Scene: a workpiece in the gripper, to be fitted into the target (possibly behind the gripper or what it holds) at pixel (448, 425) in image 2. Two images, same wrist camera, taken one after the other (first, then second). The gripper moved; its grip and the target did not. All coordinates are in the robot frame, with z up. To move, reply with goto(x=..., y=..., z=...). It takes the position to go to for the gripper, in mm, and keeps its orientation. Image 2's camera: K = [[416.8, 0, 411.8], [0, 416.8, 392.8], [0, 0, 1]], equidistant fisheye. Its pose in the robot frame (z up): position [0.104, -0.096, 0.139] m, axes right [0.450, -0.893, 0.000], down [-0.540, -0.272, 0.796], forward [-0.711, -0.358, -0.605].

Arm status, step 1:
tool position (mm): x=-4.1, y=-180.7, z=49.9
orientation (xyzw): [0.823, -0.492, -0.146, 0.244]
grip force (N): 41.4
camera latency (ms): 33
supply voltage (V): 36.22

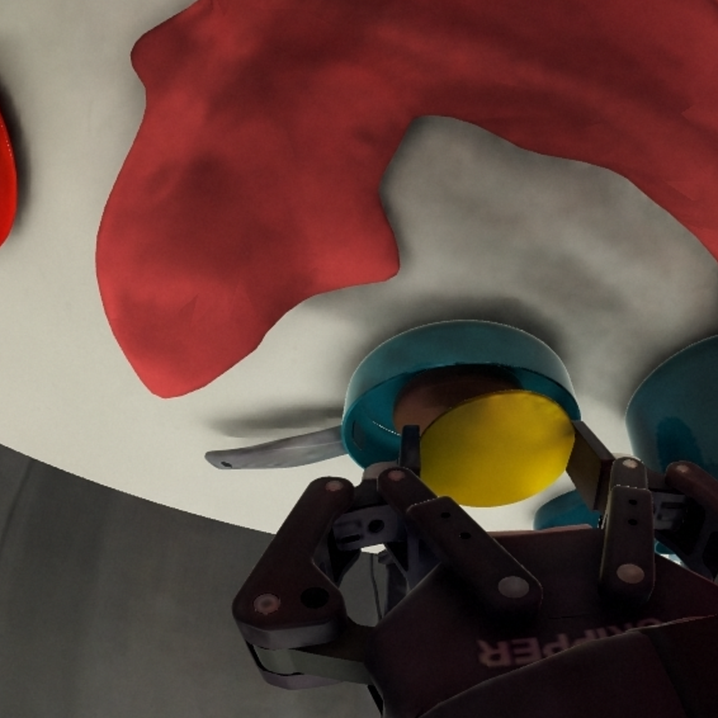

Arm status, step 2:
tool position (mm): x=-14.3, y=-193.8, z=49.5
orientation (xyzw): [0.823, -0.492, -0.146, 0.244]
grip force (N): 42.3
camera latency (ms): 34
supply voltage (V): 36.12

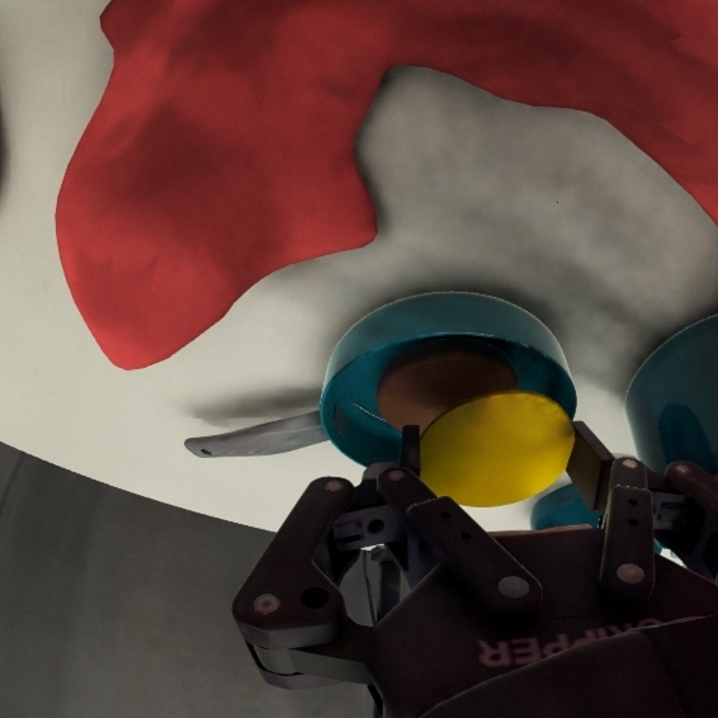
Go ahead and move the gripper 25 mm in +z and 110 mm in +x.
goto(x=95.7, y=-193.8, z=74.5)
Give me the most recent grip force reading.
42.3 N
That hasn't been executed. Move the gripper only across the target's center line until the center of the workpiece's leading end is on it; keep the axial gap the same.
goto(x=-28.5, y=-181.0, z=49.5)
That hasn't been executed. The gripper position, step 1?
x=-4.1, y=-180.7, z=49.9
